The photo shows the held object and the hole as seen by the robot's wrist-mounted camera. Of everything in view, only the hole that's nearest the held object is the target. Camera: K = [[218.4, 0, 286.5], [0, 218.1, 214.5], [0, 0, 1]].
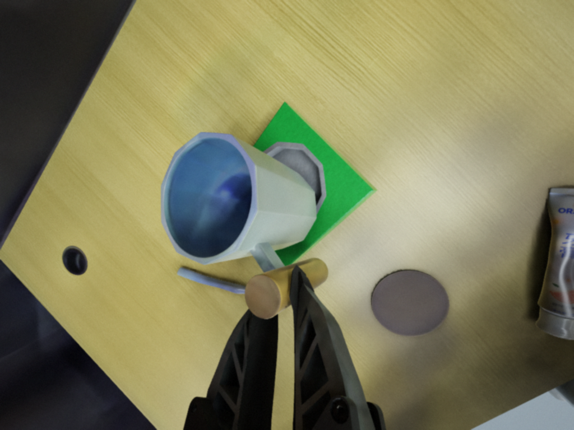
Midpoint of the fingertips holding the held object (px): [282, 270]

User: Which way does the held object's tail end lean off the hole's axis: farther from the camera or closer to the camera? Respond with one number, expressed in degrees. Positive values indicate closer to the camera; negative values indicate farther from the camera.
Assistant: 3

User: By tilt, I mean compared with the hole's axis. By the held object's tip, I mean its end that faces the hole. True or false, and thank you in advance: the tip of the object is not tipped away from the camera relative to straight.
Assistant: False
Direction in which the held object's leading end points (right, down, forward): [0.44, 0.05, 0.89]
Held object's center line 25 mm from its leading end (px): [267, 207]
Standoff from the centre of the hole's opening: 8.7 mm

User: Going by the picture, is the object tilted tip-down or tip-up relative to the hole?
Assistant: tip-down

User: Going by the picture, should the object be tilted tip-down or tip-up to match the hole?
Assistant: tip-up
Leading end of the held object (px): [280, 209]
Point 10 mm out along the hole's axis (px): [278, 187]
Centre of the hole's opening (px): [283, 187]
